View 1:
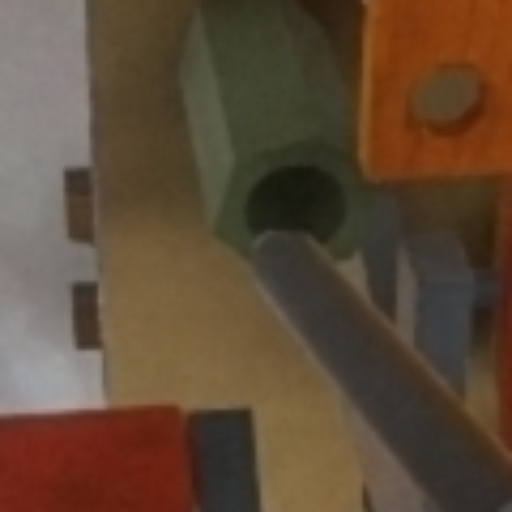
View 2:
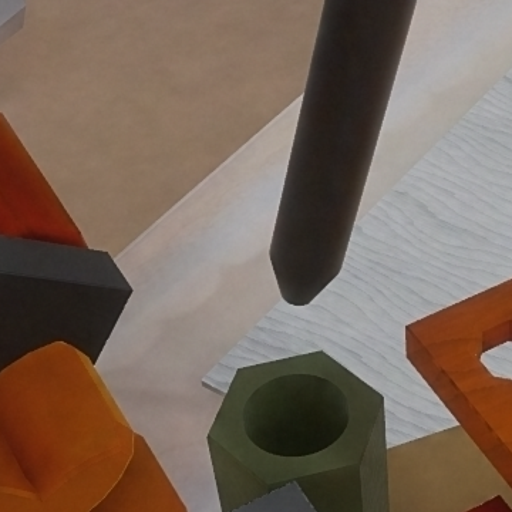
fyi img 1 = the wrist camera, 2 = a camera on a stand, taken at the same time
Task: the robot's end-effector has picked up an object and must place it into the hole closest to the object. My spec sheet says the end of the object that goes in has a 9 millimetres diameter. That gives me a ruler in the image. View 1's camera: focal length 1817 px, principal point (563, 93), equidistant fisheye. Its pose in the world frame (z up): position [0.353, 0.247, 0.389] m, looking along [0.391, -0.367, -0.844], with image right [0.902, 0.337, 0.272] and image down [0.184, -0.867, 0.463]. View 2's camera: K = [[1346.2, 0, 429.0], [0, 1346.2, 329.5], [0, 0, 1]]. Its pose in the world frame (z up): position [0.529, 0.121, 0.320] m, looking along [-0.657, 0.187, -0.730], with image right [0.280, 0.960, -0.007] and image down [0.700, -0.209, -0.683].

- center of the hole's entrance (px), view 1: (296, 210)
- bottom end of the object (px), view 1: (270, 245)
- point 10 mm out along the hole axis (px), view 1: (307, 250)
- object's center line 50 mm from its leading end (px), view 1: (416, 418)
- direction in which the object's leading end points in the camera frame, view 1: [-0.43, -0.27, 0.86]
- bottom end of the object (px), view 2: (296, 294)
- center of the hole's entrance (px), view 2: (296, 414)
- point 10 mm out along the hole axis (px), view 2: (289, 362)
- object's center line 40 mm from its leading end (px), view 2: (360, 39)
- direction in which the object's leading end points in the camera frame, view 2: [-0.24, 0.64, 0.73]
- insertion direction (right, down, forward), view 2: [0.01, 0.68, 0.73]
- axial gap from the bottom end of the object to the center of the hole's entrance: 14.9 mm
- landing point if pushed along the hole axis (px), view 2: (305, 373)
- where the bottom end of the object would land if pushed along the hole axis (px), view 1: (255, 184)

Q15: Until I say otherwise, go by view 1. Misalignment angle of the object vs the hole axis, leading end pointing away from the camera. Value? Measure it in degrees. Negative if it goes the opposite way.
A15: 9

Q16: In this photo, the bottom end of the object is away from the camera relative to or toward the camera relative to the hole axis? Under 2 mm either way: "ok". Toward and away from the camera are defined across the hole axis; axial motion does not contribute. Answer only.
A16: toward

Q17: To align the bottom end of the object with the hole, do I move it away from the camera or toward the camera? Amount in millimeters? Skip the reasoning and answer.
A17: away, 5.5 mm

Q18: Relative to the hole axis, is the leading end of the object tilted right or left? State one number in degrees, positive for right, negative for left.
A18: -11

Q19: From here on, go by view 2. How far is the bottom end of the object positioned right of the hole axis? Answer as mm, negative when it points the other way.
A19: 1.8
